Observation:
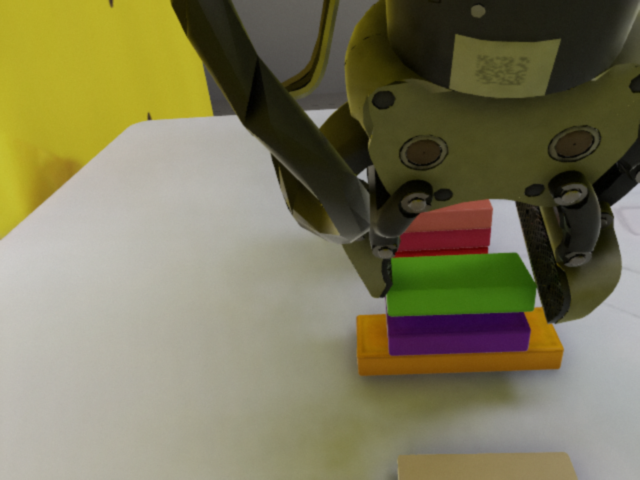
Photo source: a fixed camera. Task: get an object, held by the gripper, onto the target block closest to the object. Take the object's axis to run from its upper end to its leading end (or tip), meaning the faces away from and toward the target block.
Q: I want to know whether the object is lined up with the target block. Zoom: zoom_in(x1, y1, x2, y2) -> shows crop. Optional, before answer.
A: zoom_in(320, 210, 560, 450)
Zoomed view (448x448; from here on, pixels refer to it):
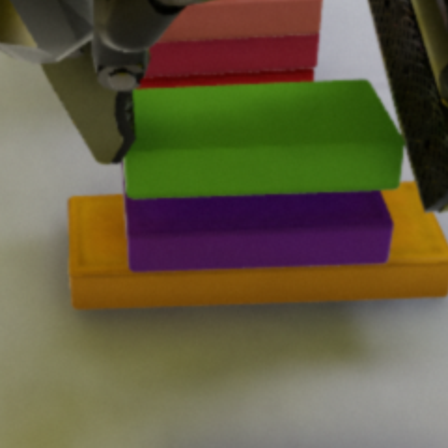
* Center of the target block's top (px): (249, 187)
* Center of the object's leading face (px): (251, 160)
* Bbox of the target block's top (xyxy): [119, 143, 397, 235]
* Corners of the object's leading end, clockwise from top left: (119, 133), (365, 123), (401, 191), (126, 201)
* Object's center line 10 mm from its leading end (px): (252, 123)
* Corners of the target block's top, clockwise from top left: (119, 154), (363, 143), (397, 224), (126, 235)
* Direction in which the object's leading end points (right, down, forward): [0.08, 0.90, 0.44]
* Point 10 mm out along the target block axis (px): (251, 154)
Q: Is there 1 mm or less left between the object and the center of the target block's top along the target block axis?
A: No
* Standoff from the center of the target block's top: 8 mm
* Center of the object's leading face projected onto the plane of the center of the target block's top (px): (249, 187)
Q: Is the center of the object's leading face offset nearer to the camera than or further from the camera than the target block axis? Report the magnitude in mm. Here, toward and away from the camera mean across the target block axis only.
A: 0 mm
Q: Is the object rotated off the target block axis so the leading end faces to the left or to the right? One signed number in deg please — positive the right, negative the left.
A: +1
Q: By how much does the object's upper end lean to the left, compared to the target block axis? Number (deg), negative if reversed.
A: +1
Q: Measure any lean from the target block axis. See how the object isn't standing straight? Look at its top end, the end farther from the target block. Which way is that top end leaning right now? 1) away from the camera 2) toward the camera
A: 1
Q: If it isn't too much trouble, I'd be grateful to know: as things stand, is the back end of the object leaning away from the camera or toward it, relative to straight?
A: Away
